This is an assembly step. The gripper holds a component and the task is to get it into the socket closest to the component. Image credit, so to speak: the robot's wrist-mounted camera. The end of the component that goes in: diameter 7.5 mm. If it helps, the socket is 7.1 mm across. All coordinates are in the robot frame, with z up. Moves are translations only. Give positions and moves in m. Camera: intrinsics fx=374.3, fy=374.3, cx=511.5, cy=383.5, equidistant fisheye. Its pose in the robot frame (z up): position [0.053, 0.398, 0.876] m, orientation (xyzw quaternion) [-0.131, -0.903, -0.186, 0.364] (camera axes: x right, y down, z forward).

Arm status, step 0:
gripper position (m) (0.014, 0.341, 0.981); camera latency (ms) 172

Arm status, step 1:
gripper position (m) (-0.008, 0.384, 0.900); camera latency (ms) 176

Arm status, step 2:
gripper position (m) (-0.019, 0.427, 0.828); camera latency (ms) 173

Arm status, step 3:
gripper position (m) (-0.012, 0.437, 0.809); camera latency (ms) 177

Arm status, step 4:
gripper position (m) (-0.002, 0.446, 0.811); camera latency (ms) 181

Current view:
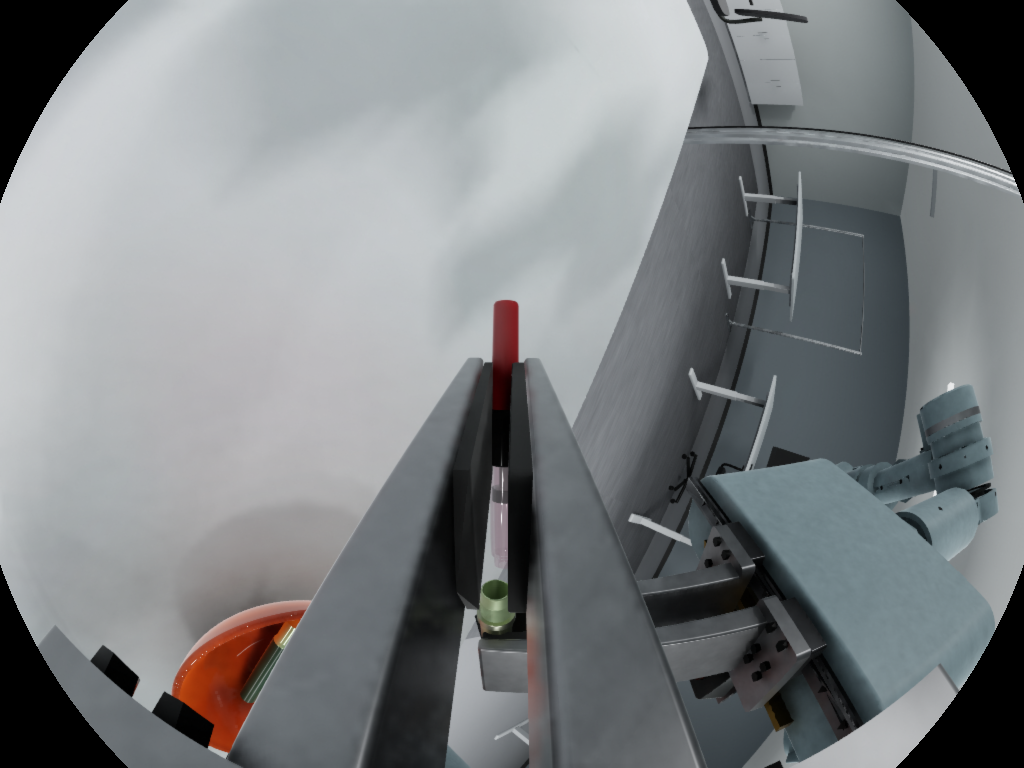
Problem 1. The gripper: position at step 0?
(0.014, 0.341, 0.981)
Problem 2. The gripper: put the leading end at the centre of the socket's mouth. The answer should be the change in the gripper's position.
(0.007, 0.002, 0.003)
